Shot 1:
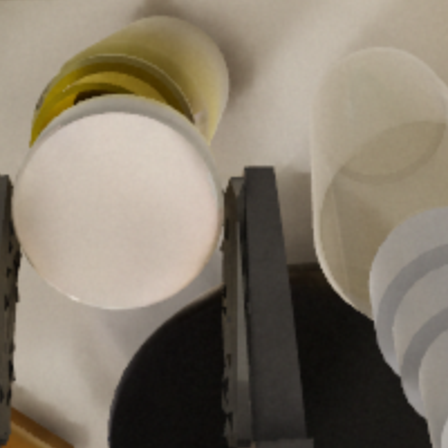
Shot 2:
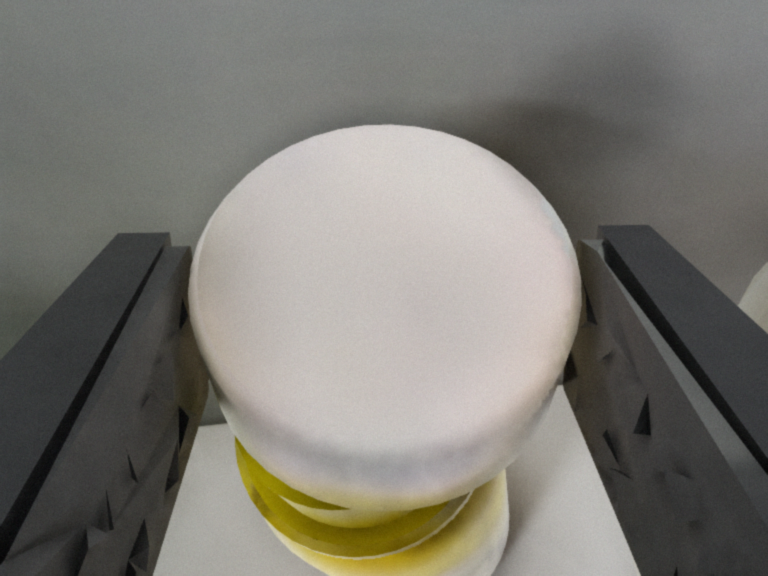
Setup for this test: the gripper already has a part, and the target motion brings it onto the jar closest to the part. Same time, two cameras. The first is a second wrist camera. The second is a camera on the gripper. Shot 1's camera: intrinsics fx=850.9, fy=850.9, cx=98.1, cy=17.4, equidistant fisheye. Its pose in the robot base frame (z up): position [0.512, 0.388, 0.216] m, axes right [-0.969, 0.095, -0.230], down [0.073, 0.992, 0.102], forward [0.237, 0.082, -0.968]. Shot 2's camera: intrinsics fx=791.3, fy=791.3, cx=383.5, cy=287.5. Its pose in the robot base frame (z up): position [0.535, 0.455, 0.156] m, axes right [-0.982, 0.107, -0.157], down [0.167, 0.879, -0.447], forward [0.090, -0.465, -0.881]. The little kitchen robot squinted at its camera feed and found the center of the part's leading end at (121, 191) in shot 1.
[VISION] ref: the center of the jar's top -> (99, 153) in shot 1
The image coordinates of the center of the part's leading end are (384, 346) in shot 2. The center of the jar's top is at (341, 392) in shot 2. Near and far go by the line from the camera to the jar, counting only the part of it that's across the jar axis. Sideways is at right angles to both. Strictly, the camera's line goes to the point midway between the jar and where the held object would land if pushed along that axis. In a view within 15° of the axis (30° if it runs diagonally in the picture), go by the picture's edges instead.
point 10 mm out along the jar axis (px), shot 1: (85, 168)
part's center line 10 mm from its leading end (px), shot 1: (118, 206)
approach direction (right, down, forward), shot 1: [0.23, -0.10, 0.97]
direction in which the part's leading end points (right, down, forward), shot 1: [0.07, -0.02, 1.00]
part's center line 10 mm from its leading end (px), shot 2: (384, 289)
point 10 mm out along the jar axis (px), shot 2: (321, 360)
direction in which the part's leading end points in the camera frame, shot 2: [0.00, 0.53, 0.85]
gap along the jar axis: 16.1 mm
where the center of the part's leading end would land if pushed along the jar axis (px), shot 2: (407, 402)
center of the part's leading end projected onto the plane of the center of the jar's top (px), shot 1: (140, 164)

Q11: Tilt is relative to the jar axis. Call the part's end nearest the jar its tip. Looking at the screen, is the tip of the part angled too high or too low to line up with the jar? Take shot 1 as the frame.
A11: Too low

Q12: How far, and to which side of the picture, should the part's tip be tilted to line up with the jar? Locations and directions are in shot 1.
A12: 9° to the right

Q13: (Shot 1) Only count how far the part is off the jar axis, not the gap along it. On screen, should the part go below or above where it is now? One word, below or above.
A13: above

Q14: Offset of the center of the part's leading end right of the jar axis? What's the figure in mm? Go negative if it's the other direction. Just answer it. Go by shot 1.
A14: 7.4

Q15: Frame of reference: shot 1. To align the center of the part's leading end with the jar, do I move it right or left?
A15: left

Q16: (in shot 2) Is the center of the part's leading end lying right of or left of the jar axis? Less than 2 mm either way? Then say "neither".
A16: right
